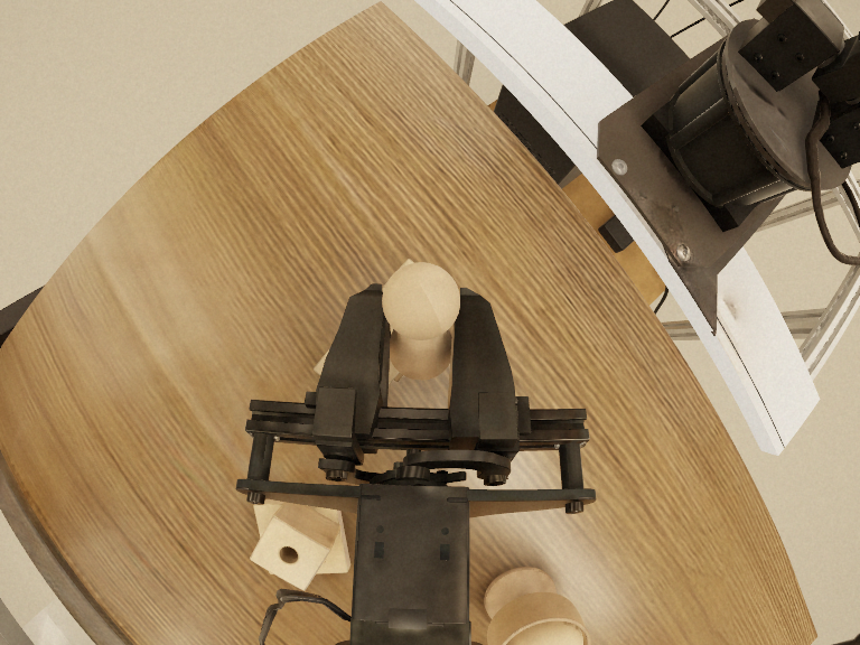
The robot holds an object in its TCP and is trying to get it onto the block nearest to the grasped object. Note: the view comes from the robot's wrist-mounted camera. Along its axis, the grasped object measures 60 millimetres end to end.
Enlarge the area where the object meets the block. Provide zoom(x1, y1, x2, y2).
zoom(300, 200, 660, 560)
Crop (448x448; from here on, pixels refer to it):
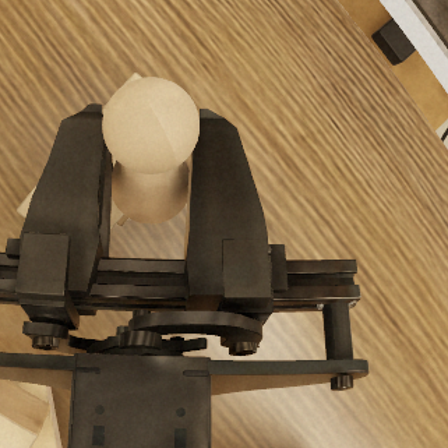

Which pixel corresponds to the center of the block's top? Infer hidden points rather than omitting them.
(106, 168)

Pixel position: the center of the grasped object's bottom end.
(150, 183)

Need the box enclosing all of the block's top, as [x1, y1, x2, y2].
[14, 70, 200, 266]

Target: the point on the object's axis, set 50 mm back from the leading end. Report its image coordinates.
(151, 125)

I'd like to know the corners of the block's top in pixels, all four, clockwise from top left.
(135, 70), (200, 126), (79, 266), (14, 210)

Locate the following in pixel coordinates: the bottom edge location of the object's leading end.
(150, 224)

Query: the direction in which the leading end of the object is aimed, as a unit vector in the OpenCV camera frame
[-0.02, 0.30, 0.95]

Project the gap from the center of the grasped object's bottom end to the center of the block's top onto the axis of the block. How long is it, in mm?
Can't tell exactly from nearly end-on: about 4 to 23 mm. A side view would settle it.

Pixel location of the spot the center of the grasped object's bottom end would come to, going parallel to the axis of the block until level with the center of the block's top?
(150, 183)

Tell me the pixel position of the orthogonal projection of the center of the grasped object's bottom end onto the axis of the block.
(102, 168)

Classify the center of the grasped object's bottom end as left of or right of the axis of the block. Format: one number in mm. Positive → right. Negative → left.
14

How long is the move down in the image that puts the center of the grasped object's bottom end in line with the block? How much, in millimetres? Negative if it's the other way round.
-5

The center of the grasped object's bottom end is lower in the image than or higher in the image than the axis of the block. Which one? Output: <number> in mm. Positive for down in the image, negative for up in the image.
5

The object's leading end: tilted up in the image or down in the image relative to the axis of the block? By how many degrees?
Down, 15 deg

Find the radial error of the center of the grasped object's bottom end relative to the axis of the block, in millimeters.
15 mm
